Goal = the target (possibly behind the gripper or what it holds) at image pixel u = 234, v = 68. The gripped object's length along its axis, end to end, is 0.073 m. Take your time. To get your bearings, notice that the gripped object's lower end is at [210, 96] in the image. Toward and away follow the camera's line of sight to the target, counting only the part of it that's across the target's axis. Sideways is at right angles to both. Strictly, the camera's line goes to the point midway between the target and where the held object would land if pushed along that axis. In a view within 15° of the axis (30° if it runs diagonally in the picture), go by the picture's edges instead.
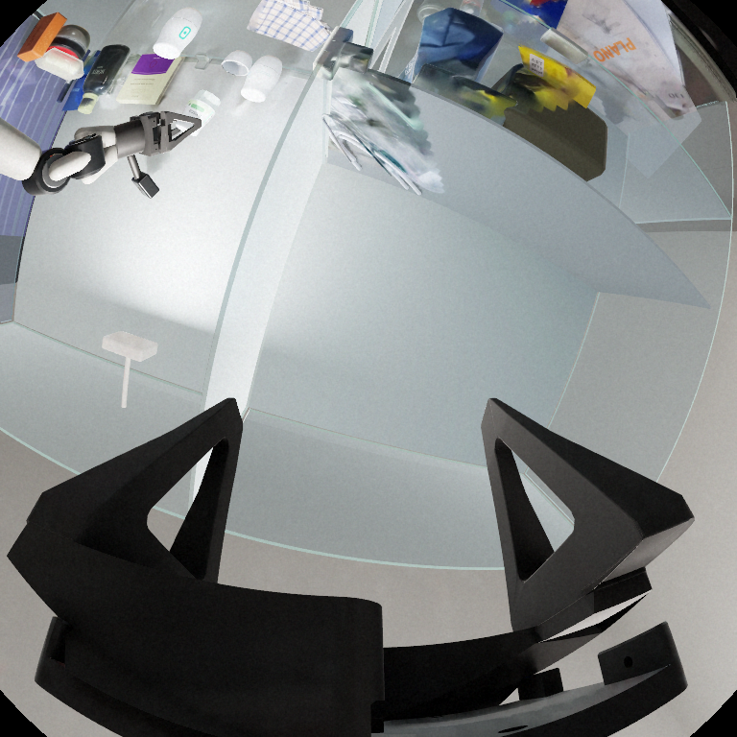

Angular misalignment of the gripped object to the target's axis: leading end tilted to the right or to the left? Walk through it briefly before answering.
Leading end at [210, 96]
50 mm back along its center line: [193, 119]
If it were straight, that would be at [197, 120]
The difference has a component of 5.0 px to the left
At about 0.55 px/mm, that's 5.0 / 0.55 = 9.1 mm
Its rear end leans asin(9.1 / 50) = 10° that way, so its leading end points to the right
=> right

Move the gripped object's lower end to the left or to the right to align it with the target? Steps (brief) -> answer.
Leading end at [210, 96], target at [234, 68]
Gap along the axis ≈ 68.5 mm
Pushed straight in, it lands at [226, 66]
Its miss has a component of 8.0 px to the left
Scale that way ≈ 0.53 px/mm
Offset = 8.0 / 0.53 = 15.1 mm
=> right

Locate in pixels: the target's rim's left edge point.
[222, 63]
